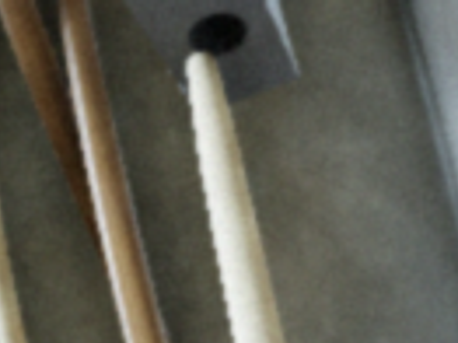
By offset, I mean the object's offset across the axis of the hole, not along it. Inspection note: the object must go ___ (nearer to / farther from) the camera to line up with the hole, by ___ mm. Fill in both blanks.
Nearer to, 3.1 mm
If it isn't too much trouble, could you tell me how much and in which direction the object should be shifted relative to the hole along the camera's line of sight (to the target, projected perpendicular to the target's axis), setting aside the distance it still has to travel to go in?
3.1 mm toward the camera
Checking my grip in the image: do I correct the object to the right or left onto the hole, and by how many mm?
Right, 2.9 mm
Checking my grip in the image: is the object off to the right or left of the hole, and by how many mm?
Left, 2.9 mm
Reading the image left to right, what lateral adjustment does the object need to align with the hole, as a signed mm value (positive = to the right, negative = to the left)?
+2.9 mm
